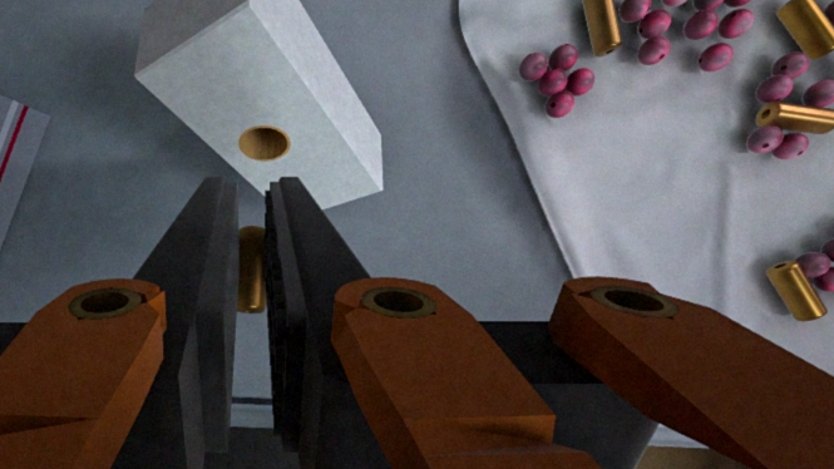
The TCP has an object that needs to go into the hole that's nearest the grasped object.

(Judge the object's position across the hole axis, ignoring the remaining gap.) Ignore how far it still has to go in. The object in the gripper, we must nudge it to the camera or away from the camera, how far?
To the camera, 2.9 mm.
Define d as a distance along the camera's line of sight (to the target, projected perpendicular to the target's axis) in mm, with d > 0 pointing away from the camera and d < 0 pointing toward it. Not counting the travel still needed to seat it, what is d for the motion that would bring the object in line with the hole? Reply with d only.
-2.9
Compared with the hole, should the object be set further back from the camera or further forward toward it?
Further forward
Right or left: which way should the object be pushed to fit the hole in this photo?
It should be pushed to the right.
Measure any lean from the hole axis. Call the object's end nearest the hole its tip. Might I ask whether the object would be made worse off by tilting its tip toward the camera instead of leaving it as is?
Yes
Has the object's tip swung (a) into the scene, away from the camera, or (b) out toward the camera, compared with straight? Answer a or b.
b
